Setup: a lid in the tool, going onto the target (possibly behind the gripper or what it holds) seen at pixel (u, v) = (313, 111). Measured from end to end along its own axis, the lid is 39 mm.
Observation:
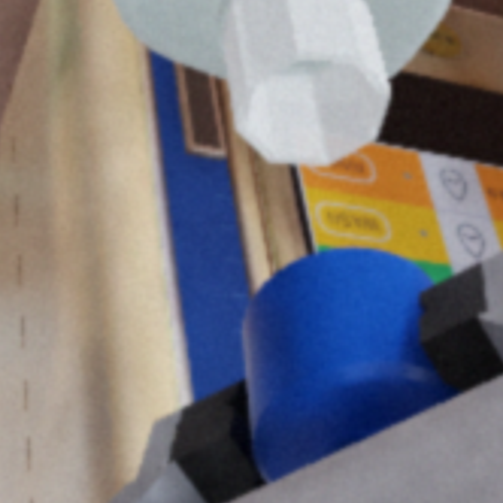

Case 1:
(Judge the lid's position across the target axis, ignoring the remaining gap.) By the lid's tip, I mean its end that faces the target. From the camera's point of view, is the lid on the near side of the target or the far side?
The far side.
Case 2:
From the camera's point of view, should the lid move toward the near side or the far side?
Toward the near side.
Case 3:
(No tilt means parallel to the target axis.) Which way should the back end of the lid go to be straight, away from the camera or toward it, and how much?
Away from the camera, 10 degrees.
